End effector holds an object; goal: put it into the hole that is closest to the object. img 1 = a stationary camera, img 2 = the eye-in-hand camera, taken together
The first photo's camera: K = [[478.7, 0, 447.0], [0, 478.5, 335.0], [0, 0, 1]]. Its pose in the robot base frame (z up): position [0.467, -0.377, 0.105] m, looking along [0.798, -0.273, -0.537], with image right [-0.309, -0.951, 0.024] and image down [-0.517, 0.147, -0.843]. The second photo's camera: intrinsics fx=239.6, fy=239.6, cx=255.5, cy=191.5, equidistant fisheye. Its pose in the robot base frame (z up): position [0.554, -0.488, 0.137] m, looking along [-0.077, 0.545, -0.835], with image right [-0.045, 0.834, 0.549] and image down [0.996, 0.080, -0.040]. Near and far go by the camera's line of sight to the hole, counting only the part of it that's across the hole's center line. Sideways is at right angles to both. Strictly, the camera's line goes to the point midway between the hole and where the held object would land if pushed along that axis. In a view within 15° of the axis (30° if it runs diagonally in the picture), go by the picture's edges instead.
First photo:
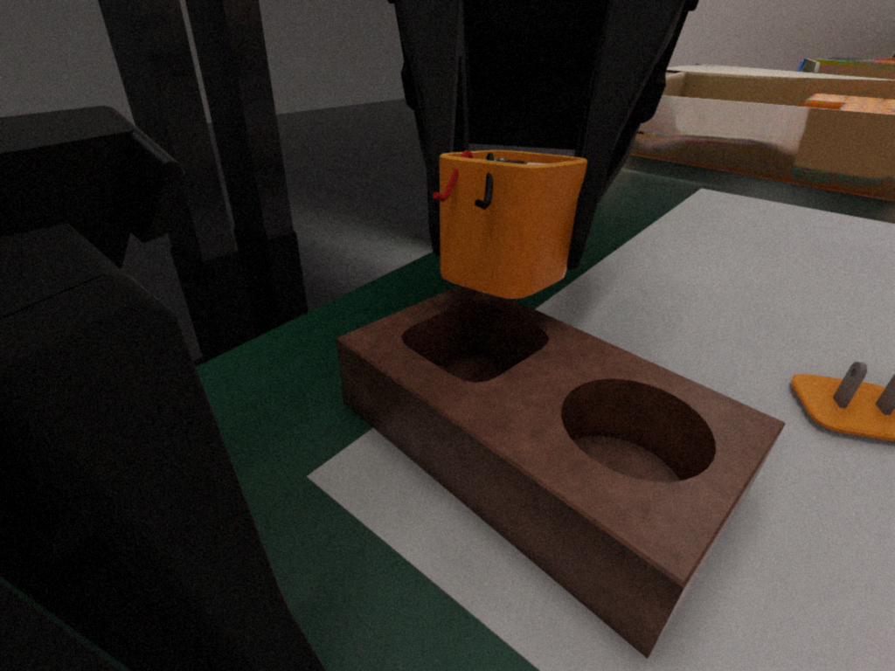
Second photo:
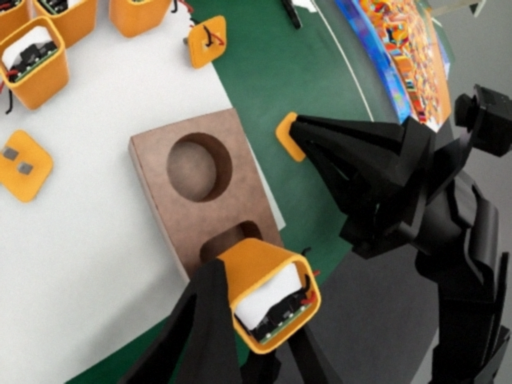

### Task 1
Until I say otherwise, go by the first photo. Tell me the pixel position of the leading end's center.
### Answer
(503, 278)
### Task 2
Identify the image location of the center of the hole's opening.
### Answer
(475, 336)
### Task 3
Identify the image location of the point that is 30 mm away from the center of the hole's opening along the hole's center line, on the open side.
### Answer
(481, 244)
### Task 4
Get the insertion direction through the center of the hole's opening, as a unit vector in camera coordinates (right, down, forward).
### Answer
[-0.02, 0.84, 0.54]
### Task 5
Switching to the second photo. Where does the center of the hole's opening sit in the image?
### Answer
(237, 259)
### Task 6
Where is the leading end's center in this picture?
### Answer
(238, 275)
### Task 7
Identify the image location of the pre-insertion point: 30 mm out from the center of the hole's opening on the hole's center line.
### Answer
(271, 272)
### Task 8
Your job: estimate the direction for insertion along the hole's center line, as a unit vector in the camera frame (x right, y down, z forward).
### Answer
[-0.55, 0.04, 0.83]
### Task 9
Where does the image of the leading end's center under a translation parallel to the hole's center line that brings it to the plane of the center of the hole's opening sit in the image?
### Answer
(222, 266)
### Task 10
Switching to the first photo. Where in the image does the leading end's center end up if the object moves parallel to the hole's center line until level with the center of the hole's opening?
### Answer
(498, 327)
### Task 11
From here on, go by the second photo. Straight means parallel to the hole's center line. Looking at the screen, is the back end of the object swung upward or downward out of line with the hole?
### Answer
downward
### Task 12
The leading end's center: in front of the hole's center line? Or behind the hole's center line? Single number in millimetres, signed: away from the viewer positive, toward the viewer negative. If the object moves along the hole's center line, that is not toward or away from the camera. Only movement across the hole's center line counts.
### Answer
-7
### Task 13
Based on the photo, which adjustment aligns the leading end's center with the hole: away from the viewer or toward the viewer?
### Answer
Away
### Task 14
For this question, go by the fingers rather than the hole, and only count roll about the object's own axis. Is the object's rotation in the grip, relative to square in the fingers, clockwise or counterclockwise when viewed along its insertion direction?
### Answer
Clockwise
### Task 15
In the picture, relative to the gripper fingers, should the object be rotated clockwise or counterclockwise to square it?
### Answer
It should be rotated counterclockwise.
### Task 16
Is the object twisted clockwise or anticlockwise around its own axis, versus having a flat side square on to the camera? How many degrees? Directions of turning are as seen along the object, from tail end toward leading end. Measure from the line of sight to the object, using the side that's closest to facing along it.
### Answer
17° clockwise
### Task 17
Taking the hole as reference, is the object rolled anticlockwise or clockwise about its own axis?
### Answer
Anticlockwise
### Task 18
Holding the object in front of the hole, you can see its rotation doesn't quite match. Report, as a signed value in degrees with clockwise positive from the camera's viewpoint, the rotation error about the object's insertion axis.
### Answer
-7 degrees
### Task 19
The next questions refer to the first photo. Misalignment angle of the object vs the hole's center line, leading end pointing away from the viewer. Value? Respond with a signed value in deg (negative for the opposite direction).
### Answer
-7
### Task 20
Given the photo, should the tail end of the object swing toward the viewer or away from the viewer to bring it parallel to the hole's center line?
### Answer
Toward
